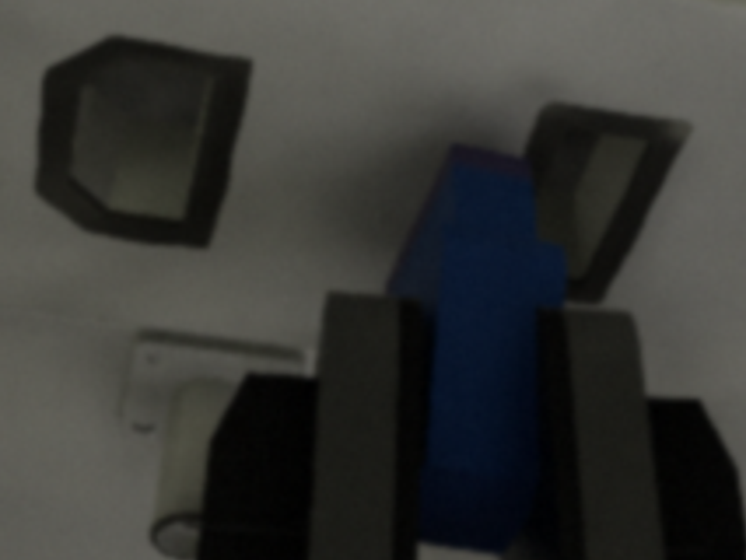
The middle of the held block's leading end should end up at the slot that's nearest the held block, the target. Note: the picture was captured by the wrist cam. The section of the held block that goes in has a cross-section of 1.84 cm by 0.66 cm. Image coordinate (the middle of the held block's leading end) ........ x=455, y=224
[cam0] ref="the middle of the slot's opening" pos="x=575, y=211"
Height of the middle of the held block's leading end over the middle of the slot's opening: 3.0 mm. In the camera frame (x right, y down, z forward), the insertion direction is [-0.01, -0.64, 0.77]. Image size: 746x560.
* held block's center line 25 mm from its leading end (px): x=464, y=501
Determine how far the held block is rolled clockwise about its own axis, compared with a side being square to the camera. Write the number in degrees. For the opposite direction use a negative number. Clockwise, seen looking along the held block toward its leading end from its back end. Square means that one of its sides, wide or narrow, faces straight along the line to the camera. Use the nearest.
19.9
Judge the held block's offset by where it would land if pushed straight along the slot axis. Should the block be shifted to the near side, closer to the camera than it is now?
No
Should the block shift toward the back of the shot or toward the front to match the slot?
Toward the back
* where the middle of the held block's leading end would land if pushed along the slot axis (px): x=454, y=196
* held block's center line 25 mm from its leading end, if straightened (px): x=461, y=503
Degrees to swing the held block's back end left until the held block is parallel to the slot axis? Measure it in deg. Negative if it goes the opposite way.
0.5
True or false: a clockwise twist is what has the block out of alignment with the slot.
True
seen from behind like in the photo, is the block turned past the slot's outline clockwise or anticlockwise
clockwise
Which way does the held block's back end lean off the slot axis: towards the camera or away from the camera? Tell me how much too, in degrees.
towards, 0.7°
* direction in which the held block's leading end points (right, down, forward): [-0.01, -0.63, 0.78]
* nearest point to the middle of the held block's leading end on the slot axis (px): x=578, y=238
